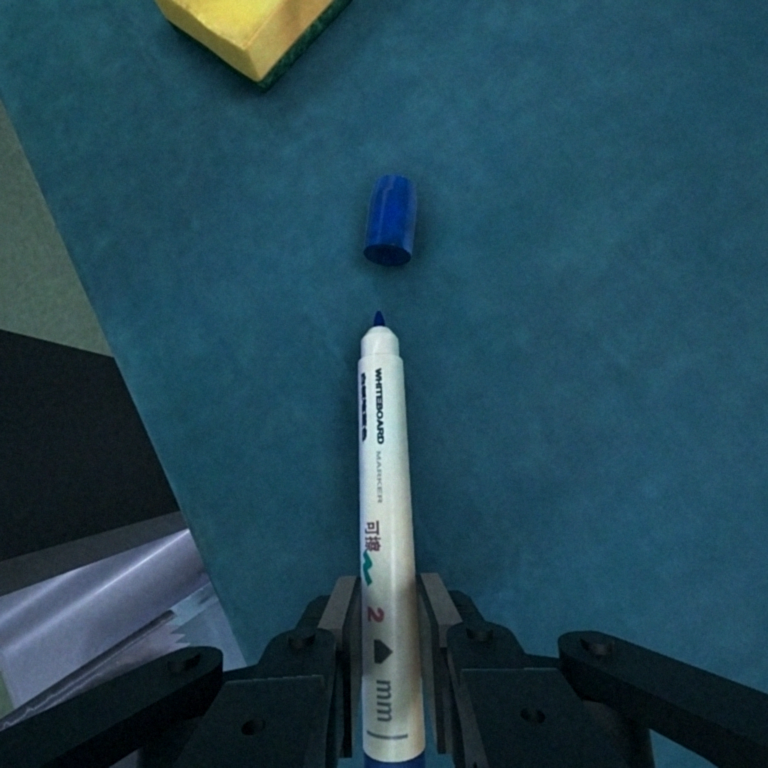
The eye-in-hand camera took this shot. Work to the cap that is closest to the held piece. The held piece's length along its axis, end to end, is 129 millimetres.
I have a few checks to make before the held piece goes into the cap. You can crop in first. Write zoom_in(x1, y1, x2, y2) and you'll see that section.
zoom_in(250, 220, 480, 450)
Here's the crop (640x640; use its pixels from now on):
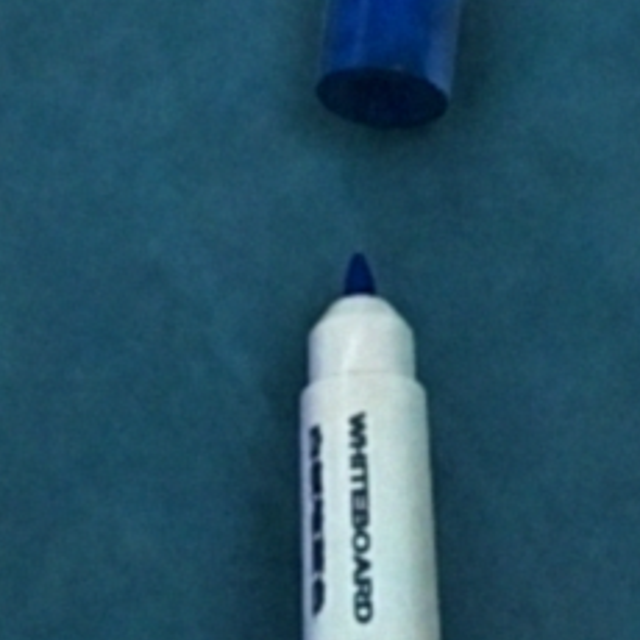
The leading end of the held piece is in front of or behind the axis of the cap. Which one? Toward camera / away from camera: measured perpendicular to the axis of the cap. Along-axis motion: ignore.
in front
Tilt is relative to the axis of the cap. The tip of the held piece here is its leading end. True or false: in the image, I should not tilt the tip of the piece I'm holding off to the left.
True
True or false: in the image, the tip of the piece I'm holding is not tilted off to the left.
False
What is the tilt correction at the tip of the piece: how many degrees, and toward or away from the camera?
15.1° toward the camera
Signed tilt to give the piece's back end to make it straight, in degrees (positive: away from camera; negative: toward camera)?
+15.1°
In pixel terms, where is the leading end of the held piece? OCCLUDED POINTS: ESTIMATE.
(358, 257)
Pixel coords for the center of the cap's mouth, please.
(381, 101)
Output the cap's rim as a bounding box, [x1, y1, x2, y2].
[333, 77, 429, 122]
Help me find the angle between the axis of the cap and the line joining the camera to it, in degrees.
65.1
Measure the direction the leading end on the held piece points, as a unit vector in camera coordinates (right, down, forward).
[-0.04, -0.93, 0.36]
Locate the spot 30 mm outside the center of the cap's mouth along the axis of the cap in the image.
(358, 306)
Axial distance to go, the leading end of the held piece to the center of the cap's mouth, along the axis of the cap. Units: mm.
25.6 mm
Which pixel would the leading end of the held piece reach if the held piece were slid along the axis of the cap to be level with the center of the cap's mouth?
(378, 73)
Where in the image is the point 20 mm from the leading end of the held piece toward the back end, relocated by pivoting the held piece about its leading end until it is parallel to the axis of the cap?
(341, 406)
